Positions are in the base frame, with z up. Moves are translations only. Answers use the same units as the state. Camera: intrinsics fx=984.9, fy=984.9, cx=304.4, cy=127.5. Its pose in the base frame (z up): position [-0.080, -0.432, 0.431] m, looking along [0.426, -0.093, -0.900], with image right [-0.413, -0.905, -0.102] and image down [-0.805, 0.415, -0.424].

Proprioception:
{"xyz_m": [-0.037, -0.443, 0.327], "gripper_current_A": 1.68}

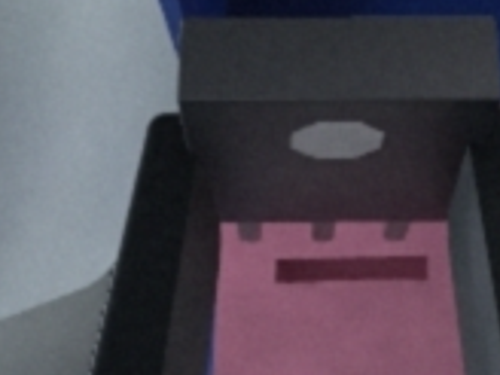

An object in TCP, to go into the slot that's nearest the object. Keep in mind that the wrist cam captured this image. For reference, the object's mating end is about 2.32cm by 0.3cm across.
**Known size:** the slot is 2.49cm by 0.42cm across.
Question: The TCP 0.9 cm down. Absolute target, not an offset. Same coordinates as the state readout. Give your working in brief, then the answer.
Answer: Now at [-0.037, -0.443, 0.327]
Move by [0.000, 0.000, -0.009]
x: -0.037 + 0.000 = -0.037
y: -0.443 + 0.000 = -0.443
z: 0.327 - 0.009 = 0.318
Final answer: [-0.037, -0.443, 0.318]
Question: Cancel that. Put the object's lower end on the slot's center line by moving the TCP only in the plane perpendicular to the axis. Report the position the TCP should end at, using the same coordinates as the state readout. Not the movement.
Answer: [-0.037, -0.446, 0.327]
